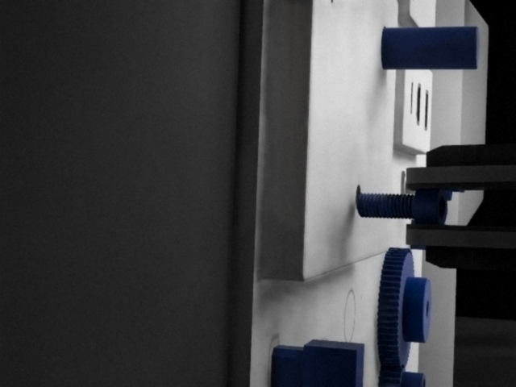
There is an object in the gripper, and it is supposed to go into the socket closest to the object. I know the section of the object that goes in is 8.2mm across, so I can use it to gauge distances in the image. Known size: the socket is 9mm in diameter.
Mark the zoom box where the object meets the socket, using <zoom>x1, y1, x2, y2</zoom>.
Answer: <zoom>330, 120, 480, 270</zoom>
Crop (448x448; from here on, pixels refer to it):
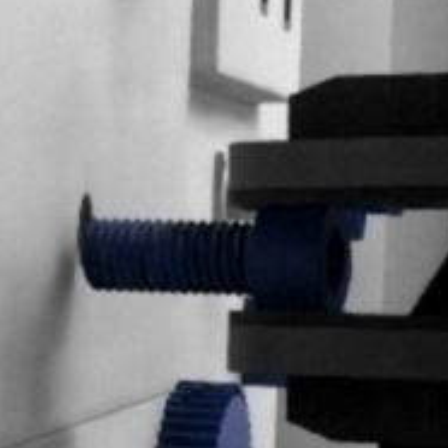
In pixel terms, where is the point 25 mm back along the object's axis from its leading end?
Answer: (309, 260)
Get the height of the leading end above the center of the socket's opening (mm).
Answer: 3 mm
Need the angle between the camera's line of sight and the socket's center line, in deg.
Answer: 79°
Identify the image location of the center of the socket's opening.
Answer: (85, 232)
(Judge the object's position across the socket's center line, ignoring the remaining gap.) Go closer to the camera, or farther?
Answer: Farther.
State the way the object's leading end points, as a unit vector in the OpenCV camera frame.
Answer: [-0.89, -0.02, 0.46]
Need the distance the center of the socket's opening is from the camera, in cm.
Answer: 32.9 cm
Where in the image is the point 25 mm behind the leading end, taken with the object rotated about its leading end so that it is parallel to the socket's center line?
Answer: (318, 263)
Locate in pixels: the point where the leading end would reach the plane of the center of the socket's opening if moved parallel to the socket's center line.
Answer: (69, 253)
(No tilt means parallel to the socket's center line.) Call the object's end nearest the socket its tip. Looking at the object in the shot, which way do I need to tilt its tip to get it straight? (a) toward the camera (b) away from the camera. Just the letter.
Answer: a
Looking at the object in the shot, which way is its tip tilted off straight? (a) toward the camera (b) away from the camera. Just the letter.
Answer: b
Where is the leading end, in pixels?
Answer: (94, 254)
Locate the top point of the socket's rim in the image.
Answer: (87, 193)
